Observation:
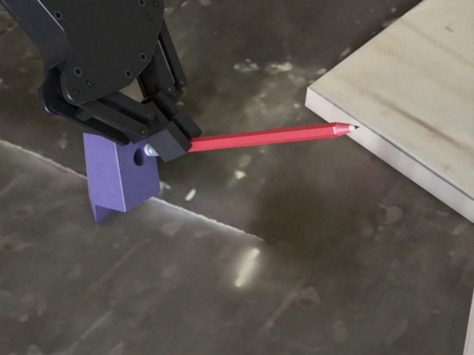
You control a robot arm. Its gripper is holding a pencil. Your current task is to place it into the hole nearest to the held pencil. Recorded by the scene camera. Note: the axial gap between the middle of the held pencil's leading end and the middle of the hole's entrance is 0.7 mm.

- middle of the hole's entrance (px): (140, 156)
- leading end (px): (147, 149)
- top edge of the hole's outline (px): (142, 147)
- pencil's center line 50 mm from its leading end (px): (221, 141)
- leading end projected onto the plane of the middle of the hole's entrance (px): (146, 149)
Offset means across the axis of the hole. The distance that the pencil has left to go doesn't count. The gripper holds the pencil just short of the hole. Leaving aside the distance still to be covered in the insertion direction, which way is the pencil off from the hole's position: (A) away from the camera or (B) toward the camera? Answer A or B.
A
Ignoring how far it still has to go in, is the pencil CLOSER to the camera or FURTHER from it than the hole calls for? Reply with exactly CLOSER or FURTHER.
FURTHER
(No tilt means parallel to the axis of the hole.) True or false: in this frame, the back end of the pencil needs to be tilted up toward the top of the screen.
False
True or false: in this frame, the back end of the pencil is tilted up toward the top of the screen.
True
